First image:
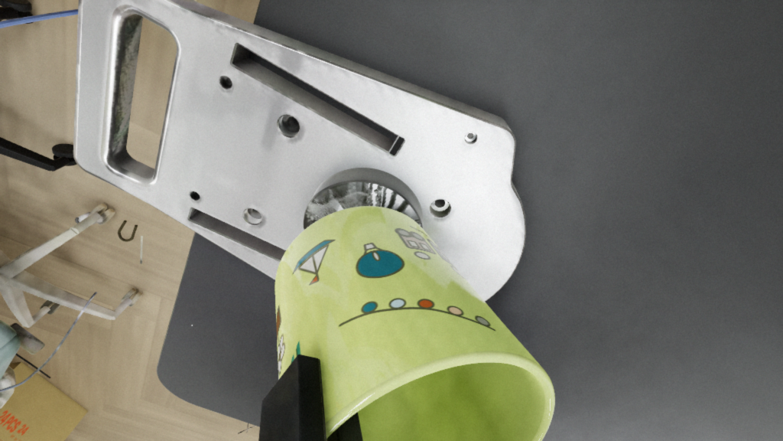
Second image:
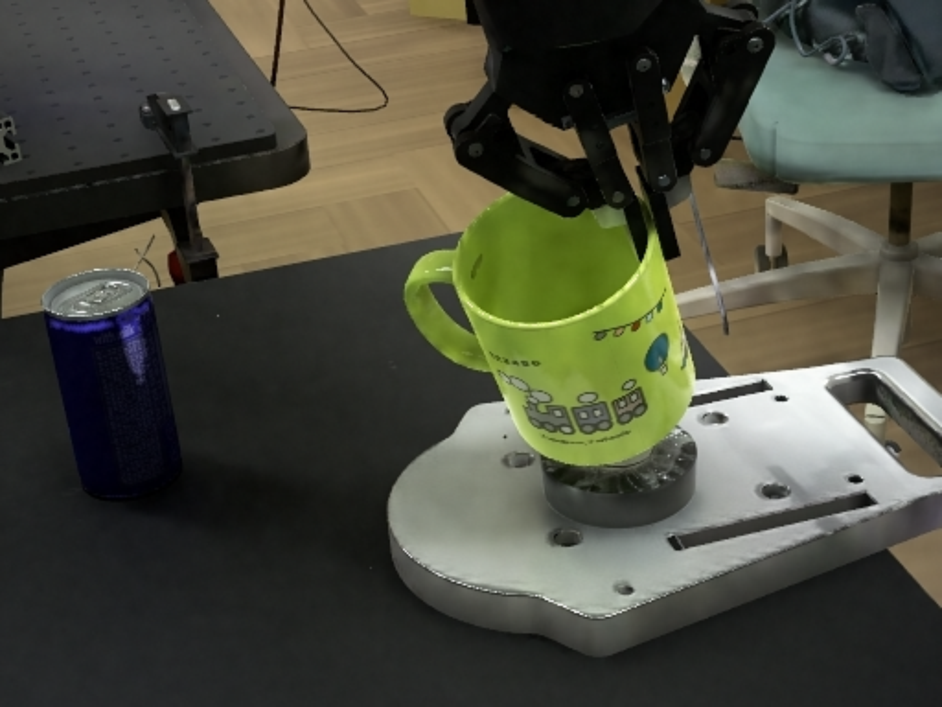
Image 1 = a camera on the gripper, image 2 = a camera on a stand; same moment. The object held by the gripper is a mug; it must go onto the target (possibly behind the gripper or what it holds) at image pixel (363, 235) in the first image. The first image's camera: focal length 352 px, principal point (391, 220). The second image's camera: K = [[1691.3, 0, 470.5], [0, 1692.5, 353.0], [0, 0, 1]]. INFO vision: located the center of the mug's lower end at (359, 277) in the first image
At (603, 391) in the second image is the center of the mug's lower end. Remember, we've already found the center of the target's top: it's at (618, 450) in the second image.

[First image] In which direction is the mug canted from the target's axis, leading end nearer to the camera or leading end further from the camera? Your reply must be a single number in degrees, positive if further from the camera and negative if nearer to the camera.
+11
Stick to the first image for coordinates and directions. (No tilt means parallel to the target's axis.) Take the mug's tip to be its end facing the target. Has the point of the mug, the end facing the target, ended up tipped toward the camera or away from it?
Away from it
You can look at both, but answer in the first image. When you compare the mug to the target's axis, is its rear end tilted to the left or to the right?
Right
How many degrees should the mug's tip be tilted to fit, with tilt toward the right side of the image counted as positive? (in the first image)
21°
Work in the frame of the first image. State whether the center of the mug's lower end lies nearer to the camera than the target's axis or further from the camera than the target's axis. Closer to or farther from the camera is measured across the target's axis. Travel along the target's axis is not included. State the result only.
Further
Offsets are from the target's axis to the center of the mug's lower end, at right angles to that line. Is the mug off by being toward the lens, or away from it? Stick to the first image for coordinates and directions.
Away from the lens, 5.1 mm.
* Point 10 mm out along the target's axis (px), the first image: (360, 246)
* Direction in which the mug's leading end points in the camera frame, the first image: [-0.31, -0.44, 0.84]
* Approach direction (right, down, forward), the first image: [0.08, -0.55, 0.83]
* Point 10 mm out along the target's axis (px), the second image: (617, 431)
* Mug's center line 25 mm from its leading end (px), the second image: (590, 356)
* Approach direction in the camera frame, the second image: [0.08, 0.88, 0.47]
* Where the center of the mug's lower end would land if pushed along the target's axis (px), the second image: (605, 447)
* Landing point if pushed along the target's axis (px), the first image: (366, 243)
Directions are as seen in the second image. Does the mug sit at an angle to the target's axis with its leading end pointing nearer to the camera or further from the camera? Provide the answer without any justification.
Further
